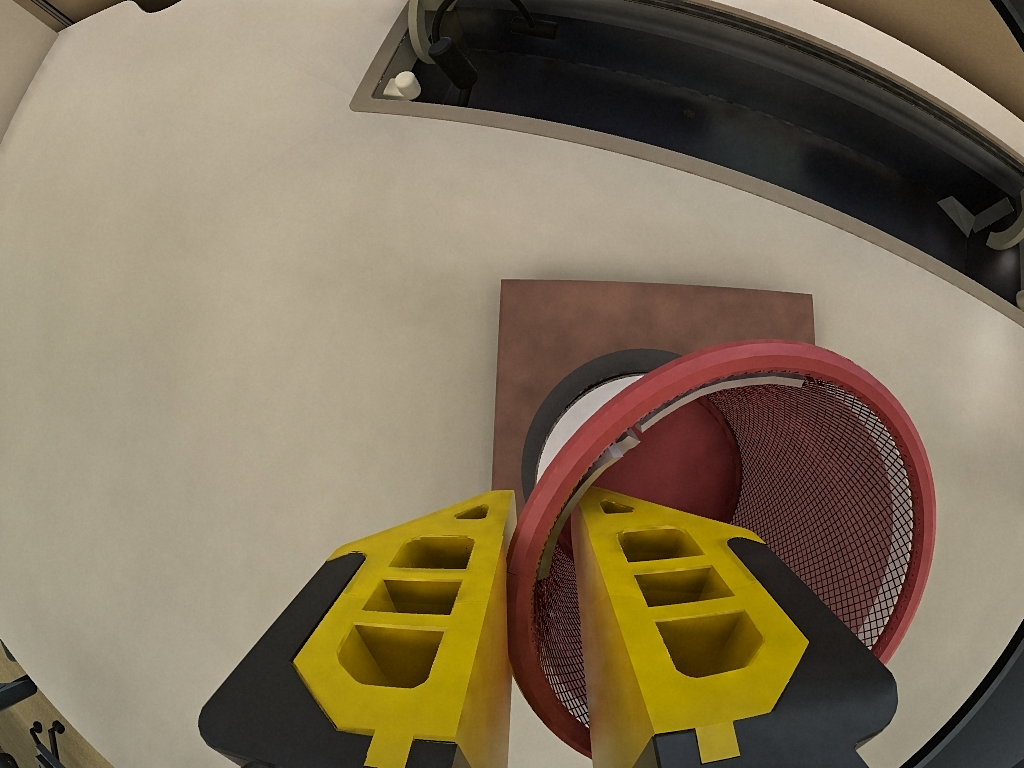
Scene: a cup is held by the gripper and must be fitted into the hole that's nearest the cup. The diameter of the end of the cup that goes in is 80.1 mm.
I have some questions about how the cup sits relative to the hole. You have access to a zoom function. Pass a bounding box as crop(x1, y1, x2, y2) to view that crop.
crop(490, 380, 850, 740)
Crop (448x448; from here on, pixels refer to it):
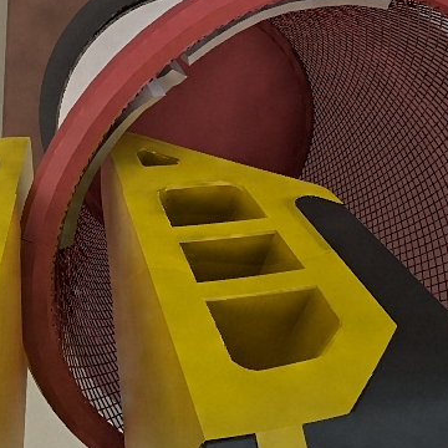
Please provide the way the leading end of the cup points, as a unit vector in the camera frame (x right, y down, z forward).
[0.04, -0.03, 1.00]
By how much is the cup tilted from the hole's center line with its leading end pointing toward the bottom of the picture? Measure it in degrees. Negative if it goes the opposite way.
-6
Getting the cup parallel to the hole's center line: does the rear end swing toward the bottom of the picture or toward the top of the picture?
up
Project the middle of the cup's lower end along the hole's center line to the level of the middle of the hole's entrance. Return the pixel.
(184, 122)
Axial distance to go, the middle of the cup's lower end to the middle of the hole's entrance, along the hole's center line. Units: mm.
Can't tell exactly from nearly end-on: about 8 to 28 mm. A look from the side would settle it.
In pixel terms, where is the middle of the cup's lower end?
(191, 127)
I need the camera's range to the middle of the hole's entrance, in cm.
19.5 cm
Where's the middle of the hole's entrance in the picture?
(190, 113)
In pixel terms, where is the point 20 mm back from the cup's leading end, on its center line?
(207, 144)
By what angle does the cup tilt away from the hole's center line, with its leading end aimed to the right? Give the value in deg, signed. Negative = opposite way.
-5
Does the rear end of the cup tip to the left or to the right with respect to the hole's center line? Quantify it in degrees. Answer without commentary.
right, 5°
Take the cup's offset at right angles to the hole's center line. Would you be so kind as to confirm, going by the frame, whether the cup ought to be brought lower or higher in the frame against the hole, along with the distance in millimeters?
Higher, 2.8 mm
